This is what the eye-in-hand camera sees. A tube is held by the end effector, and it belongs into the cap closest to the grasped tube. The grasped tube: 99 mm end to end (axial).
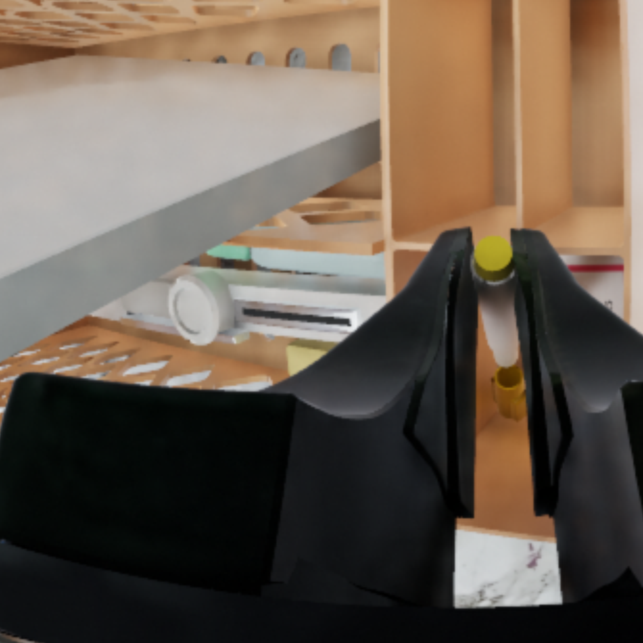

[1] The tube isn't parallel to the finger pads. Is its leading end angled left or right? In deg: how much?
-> 0 degrees

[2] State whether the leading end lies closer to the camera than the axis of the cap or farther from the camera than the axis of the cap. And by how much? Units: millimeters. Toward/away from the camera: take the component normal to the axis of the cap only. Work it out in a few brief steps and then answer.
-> Leading end at (506,356), cap at (508,376)
Gap along the axis ≈ 10.3 mm
Pushed straight in, it lands at (507,368)
Its miss has a component of 7.9 px farther from the camera
Scale that way ≈ 2.66 px/mm
Offset = 7.9 / 2.66 = 3.0 mm
Answer: 3.0 mm farther

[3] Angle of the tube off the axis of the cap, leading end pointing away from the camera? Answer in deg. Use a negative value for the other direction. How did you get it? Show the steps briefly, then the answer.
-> Leading end at (506,356)
50 mm back along its center line: (501,318)
If it were straight, that would be at (499,276)
The difference has a component of 39.2 px closer to the camera
At about 3.28 px/mm, that's 39.2 / 3.28 = 12.0 mm
Its back end leans asin(12.0 / 50) = 14° that way, so its leading end points farther from the camera
Answer: 14
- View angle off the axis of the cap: 24 degrees
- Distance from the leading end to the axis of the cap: 3.0 mm
